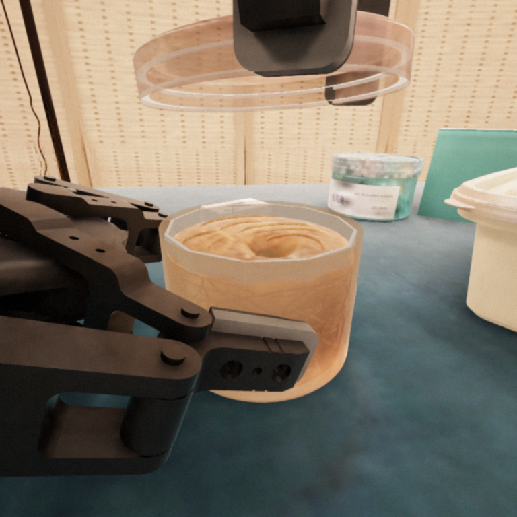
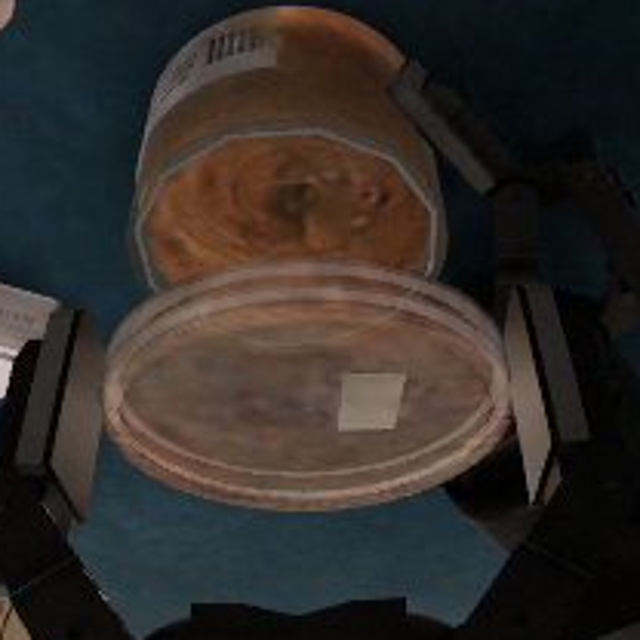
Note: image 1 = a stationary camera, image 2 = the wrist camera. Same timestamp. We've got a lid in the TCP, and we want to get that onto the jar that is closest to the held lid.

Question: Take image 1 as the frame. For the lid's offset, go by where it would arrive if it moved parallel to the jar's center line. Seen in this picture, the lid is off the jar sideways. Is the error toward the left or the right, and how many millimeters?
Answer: Toward the right, 3 mm
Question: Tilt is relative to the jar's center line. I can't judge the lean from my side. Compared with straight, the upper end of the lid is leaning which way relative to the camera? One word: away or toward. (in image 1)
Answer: away
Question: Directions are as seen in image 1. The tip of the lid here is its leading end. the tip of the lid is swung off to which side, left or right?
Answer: right
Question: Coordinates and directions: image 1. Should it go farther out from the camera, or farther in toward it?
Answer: Farther out from the camera, 6 mm.
